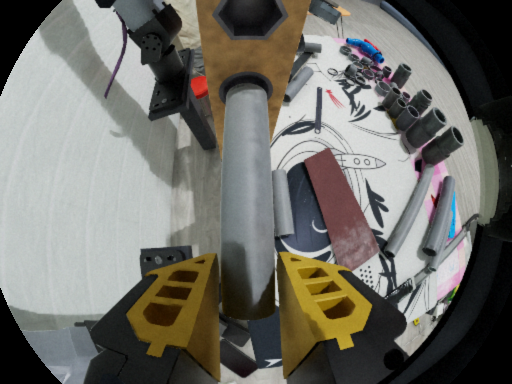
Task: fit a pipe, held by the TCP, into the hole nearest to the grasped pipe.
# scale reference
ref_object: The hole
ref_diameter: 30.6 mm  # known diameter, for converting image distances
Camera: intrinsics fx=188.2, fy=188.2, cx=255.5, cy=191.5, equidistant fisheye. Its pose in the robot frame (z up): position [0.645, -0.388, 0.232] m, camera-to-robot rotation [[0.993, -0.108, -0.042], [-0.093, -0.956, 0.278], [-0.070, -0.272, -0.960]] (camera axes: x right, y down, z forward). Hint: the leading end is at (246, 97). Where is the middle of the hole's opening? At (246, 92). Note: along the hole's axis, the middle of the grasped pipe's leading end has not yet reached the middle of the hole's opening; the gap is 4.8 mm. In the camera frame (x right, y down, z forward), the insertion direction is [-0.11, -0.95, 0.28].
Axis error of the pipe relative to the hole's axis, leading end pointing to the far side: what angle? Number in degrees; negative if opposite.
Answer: -1
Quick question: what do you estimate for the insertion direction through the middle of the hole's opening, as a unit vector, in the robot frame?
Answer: [-0.02, 1.00, 0.00]
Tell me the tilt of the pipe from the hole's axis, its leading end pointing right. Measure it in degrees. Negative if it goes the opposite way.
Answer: 5
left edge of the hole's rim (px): (223, 95)
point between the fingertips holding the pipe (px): (247, 258)
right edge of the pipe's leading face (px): (266, 96)
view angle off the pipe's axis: 47 deg
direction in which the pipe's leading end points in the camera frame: [-0.02, -0.97, 0.25]
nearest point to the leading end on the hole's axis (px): (246, 97)
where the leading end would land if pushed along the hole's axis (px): (246, 92)
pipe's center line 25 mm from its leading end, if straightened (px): (250, 126)
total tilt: 5 deg
